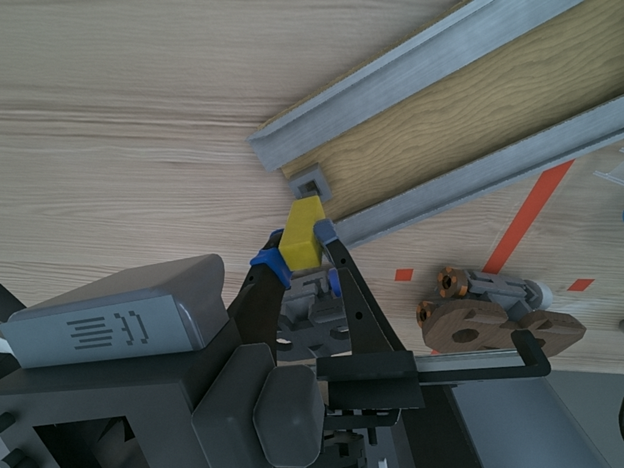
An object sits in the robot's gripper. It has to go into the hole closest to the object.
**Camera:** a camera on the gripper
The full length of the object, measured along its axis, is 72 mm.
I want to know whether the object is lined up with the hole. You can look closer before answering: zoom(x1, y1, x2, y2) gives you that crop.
zoom(250, 150, 350, 250)
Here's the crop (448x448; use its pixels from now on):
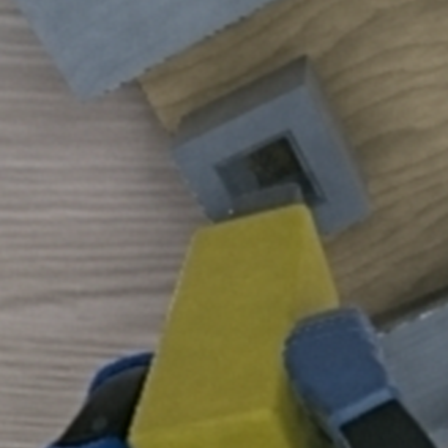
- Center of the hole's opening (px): (270, 184)
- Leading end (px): (277, 212)
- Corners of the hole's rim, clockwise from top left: (215, 166), (288, 131), (325, 201), (254, 233)
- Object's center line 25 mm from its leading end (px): (263, 285)
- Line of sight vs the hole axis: 23.7°
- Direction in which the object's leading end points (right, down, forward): [0.09, -0.60, 0.79]
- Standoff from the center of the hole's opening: 6.5 mm
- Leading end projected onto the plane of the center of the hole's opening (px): (278, 197)
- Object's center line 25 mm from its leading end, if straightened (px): (269, 278)
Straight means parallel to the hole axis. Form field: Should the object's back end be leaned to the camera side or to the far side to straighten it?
The back end should be leaned 3.1° to the camera side.
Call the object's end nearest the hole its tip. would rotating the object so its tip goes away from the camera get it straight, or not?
yes
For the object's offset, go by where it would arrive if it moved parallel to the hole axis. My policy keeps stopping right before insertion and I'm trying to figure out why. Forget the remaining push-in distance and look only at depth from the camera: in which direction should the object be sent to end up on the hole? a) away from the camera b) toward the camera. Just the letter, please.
b
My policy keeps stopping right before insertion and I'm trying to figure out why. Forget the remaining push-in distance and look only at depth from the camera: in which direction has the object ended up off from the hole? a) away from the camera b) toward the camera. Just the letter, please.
a
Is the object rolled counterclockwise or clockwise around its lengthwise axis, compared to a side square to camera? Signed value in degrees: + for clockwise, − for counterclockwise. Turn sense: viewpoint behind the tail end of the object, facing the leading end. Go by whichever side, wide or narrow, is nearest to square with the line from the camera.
-27.6
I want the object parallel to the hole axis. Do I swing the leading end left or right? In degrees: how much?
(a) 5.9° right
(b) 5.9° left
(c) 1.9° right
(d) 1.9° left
d
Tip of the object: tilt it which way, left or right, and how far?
1.9° to the left
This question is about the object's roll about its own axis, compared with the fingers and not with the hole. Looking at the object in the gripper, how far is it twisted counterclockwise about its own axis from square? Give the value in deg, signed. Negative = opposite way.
-0.9
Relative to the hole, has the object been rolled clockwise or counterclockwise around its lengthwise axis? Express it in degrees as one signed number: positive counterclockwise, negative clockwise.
-9.9
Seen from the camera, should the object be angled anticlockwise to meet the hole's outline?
Yes
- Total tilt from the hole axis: 3.6°
